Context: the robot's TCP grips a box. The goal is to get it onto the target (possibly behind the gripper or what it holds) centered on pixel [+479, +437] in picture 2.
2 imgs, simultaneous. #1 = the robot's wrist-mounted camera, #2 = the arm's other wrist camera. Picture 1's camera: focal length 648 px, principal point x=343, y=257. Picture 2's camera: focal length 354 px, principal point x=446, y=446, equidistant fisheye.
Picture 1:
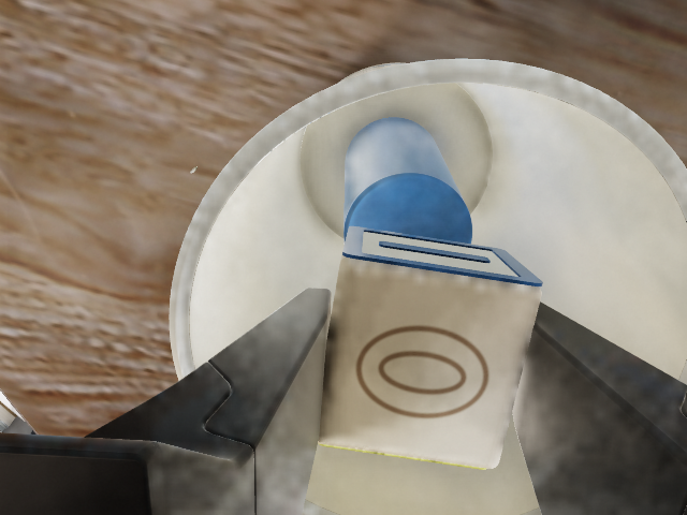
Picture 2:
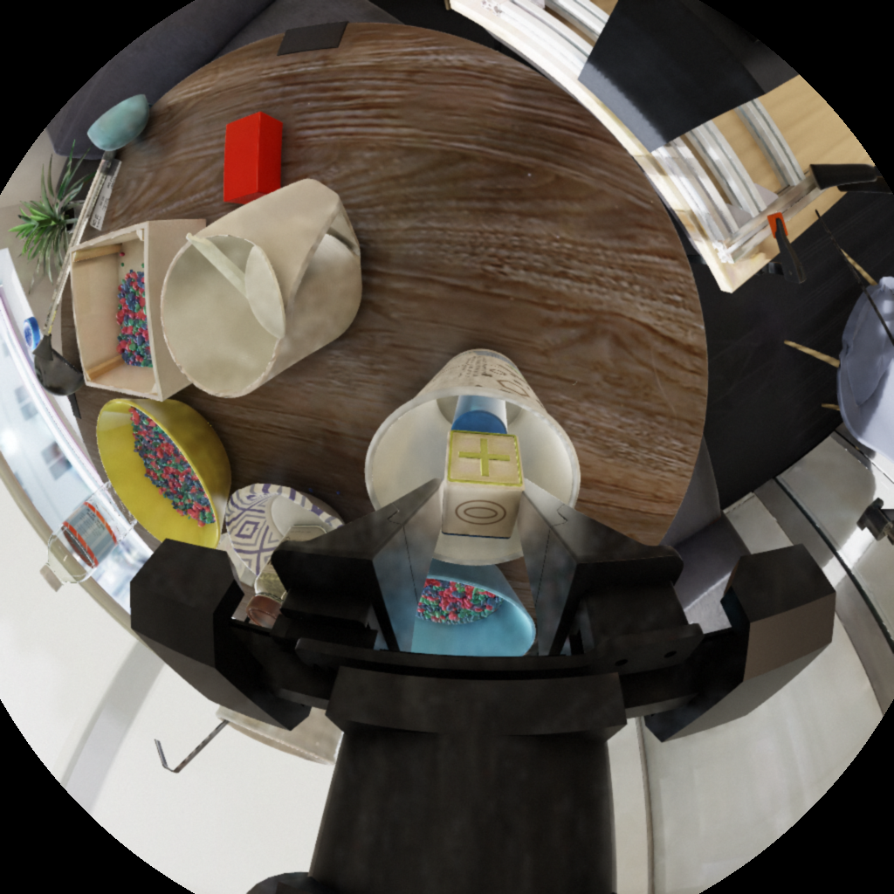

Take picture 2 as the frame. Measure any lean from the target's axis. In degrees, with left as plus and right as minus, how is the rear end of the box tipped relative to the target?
-2°
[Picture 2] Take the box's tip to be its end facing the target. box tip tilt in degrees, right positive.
-2
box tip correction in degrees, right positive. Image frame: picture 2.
2
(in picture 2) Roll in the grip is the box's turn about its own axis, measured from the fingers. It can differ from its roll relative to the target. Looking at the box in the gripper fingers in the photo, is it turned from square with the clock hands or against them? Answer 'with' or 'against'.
with
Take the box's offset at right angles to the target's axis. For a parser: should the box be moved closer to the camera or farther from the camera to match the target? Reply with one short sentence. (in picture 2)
It should be moved farther from the camera.
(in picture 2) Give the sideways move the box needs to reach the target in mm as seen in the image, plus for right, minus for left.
-1.1 mm
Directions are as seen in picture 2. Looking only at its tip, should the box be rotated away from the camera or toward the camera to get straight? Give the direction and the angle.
Away from the camera, 10°
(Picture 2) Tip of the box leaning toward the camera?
Yes
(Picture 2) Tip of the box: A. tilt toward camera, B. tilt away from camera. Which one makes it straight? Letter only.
B
